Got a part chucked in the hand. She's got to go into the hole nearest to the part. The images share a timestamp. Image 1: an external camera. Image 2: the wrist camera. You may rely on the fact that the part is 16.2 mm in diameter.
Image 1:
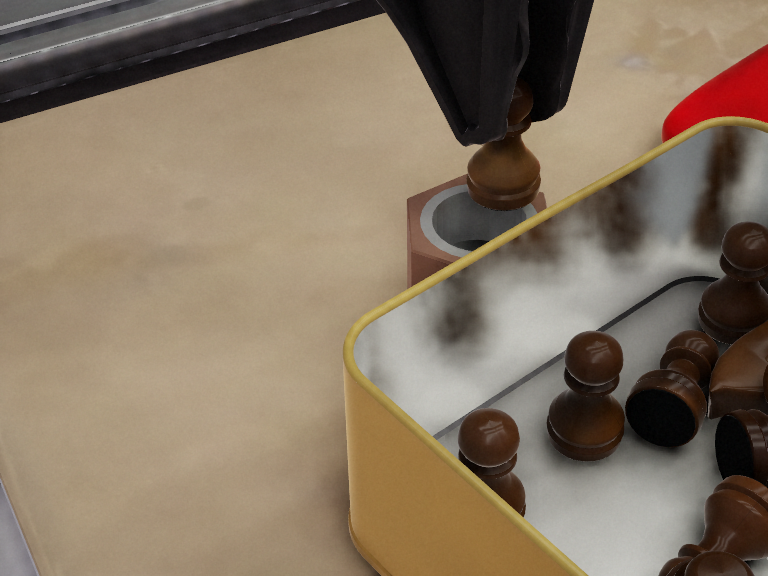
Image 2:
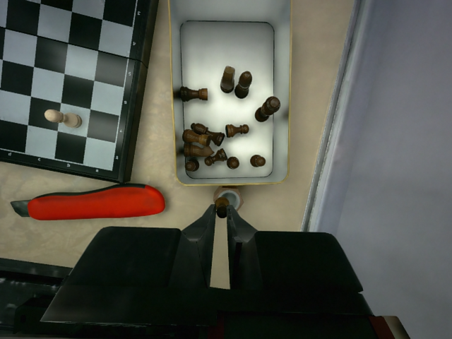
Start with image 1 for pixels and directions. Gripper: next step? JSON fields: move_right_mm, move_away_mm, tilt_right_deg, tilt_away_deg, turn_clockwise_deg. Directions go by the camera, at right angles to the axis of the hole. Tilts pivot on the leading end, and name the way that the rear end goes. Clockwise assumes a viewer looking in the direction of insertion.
{"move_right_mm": -4.9, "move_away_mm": -5.7, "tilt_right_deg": 2, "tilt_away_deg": -3, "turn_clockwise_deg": 0}
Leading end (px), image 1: (503, 191)
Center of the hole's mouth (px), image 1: (479, 220)
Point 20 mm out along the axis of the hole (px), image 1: (482, 146)
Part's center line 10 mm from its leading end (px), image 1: (503, 153)
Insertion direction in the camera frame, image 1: [0.02, 0.74, 0.68]
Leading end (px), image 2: (222, 203)
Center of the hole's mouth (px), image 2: (228, 201)
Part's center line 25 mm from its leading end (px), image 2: (222, 212)
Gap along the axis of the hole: 3.8 mm
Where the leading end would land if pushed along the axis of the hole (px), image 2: (222, 202)
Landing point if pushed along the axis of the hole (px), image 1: (502, 205)
